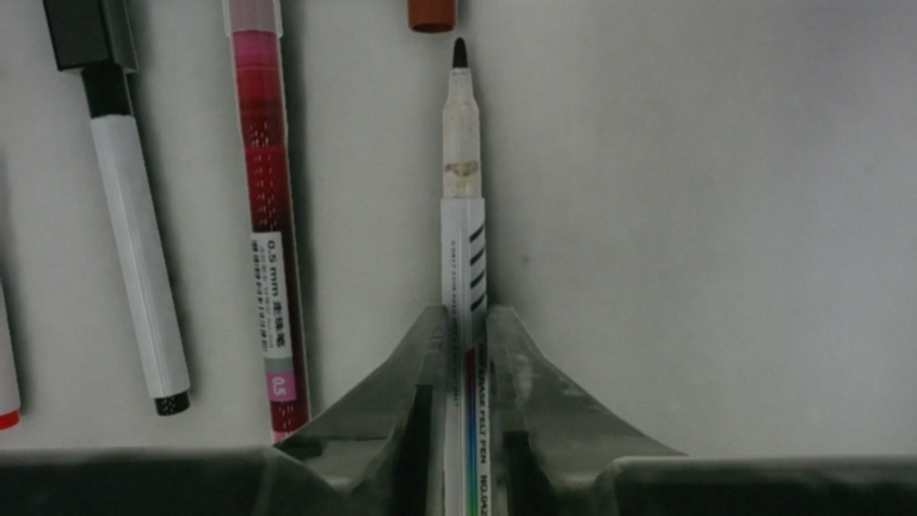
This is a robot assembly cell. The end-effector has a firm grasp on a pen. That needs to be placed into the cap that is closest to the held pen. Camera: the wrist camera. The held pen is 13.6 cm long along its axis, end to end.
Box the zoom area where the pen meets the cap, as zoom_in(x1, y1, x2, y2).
zoom_in(350, 0, 540, 190)
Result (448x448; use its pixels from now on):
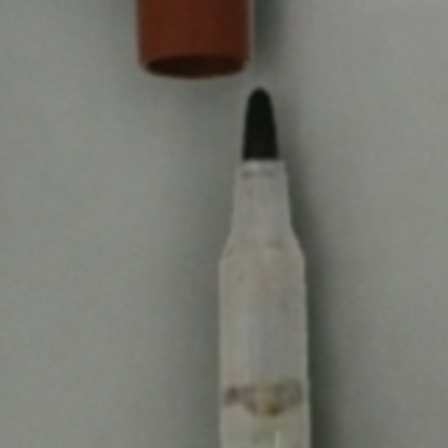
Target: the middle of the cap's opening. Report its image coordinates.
(195, 67)
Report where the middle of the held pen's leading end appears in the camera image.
(259, 88)
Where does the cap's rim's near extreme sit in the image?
(193, 55)
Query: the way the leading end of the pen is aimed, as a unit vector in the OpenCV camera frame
[-0.02, -1.00, -0.07]
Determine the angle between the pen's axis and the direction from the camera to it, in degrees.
75°
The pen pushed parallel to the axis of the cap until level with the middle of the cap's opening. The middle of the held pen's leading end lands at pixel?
(258, 72)
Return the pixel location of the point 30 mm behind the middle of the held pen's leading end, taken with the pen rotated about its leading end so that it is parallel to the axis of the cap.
(265, 402)
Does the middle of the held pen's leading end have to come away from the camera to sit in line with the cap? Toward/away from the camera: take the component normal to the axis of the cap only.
no
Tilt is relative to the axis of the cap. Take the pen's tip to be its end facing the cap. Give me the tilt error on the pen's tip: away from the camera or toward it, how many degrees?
Away from the camera, 4°
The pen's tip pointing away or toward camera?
away
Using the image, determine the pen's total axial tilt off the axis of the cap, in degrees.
4°
